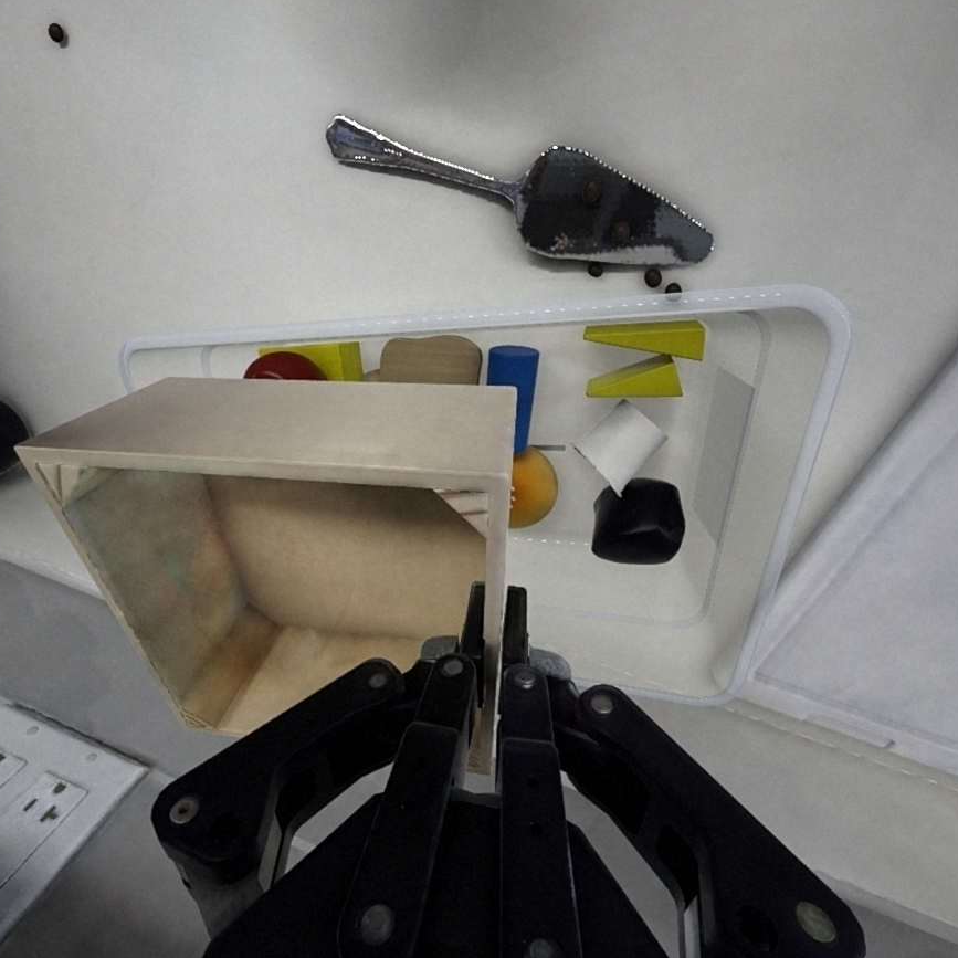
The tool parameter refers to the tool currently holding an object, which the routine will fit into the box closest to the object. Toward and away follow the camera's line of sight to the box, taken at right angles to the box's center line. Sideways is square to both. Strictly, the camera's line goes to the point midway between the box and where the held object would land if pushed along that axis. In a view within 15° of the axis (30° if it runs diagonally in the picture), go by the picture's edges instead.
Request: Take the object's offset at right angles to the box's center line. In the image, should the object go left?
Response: No
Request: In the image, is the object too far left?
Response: Yes
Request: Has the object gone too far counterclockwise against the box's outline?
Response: No
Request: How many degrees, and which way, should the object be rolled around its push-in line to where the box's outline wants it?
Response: 5° counterclockwise.
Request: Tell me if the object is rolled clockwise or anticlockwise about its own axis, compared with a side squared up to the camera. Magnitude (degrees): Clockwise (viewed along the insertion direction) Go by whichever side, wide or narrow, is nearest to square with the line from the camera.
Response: anticlockwise, 29°
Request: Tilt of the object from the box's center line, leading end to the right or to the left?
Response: left
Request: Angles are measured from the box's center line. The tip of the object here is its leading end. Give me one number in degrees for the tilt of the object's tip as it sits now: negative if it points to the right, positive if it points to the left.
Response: +9°
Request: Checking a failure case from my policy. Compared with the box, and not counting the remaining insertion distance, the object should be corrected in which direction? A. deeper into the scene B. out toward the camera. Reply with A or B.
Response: A
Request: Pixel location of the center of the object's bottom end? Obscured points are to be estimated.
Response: (356, 530)
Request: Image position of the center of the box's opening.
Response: (417, 524)
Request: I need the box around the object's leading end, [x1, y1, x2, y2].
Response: [166, 375, 519, 647]
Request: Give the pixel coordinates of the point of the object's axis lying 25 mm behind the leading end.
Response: (336, 567)
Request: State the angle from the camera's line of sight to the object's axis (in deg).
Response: 41°
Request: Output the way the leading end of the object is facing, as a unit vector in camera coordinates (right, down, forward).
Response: [0.16, -0.56, 0.81]
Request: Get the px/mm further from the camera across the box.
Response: 1.5
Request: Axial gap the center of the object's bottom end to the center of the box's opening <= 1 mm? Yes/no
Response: no
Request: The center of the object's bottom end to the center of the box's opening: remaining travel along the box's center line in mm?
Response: 43.7 mm
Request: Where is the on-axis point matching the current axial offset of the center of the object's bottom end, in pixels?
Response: (384, 573)
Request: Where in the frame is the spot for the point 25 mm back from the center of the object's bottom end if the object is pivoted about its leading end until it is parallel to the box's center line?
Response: (327, 563)
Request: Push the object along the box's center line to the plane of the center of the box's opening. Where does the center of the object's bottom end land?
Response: (395, 486)
